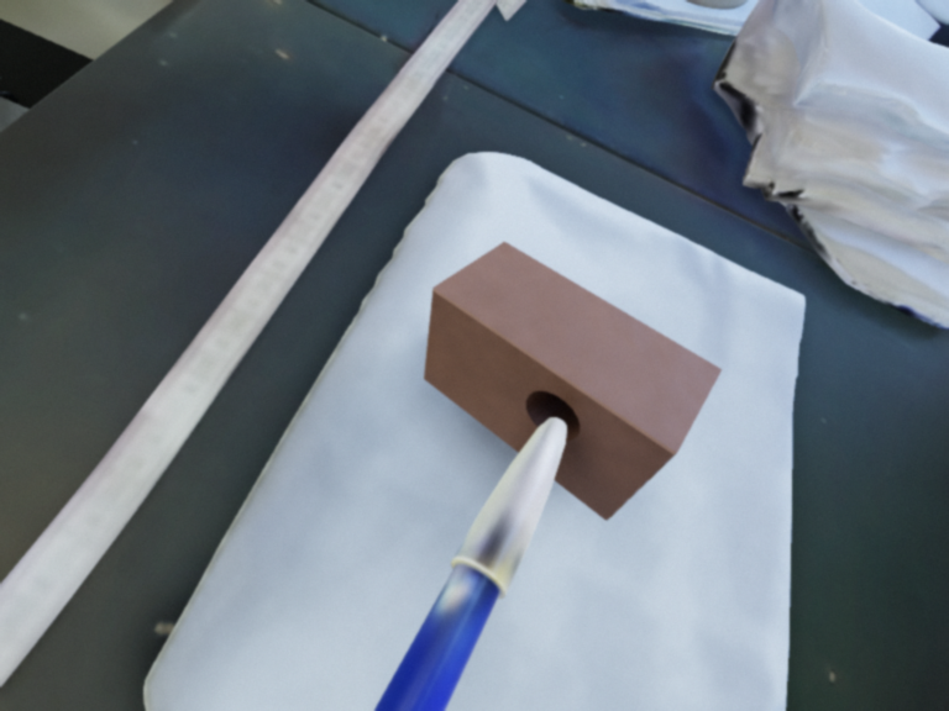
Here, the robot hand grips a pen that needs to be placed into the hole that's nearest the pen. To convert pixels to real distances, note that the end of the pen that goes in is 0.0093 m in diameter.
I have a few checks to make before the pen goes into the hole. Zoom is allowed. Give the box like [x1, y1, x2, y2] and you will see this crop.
[430, 350, 660, 580]
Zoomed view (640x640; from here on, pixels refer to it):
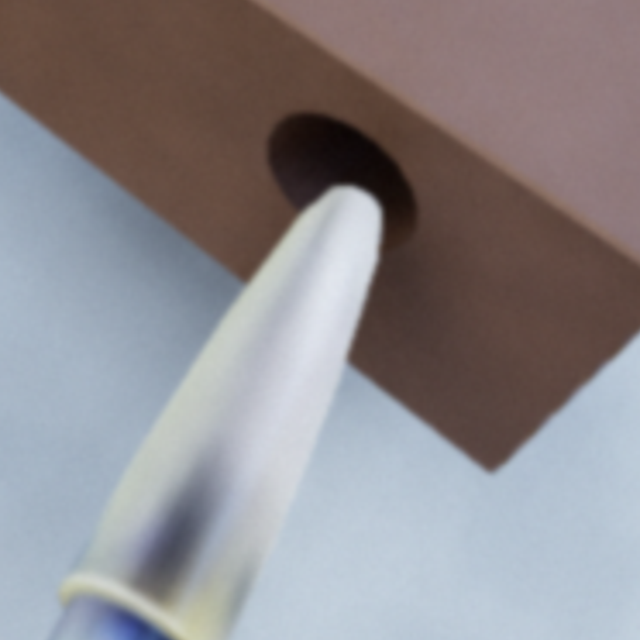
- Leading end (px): [356, 202]

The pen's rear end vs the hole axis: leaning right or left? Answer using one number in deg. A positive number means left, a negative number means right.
-9.4
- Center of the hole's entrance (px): [339, 183]
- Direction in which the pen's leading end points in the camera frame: [0.48, -0.59, 0.65]
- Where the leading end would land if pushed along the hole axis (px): [378, 175]

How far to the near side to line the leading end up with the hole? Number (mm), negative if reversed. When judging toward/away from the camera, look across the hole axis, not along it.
-4

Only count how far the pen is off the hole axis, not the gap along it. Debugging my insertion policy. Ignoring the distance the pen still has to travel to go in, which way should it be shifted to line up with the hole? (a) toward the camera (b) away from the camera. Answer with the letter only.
b
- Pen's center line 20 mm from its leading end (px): [248, 412]

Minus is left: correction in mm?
-2 mm

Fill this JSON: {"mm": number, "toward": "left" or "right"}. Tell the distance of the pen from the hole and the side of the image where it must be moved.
{"mm": 2, "toward": "left"}
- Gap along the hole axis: 3 mm
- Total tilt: 9.9°
